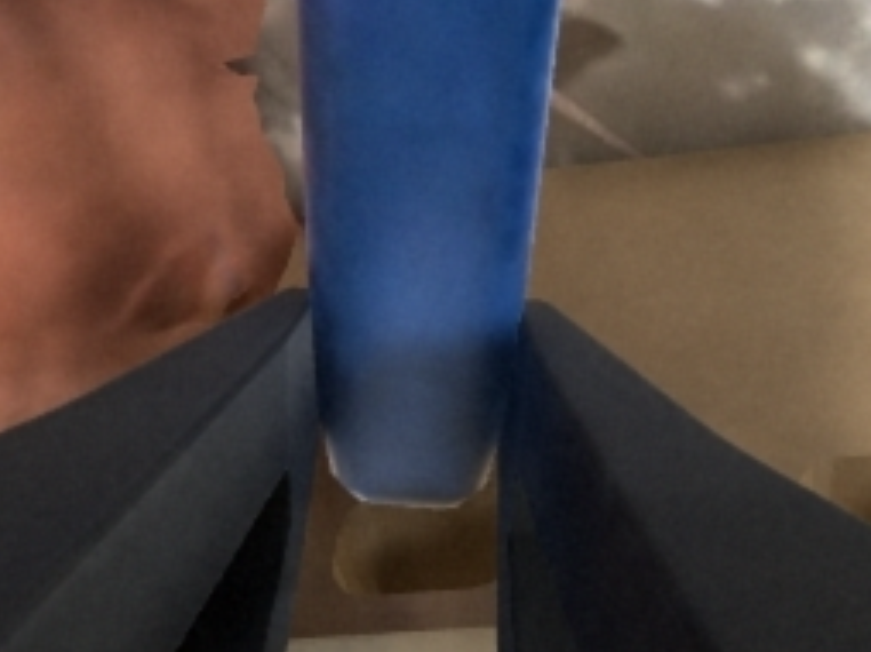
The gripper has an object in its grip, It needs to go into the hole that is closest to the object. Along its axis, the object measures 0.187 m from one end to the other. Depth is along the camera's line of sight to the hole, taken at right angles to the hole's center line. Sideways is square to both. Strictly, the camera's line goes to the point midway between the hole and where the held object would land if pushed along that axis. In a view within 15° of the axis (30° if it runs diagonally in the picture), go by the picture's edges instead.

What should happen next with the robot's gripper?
Tilt the object's back end 11 deg to the left and 13 deg away from the viewer, pivoting on its leading end. Then push it straight in.
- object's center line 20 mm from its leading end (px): (417, 350)
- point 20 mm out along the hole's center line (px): (375, 399)
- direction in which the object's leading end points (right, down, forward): [-0.11, 0.75, 0.65]
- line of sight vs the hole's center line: 37 deg
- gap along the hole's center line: 0.0087 m
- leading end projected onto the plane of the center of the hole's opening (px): (430, 539)
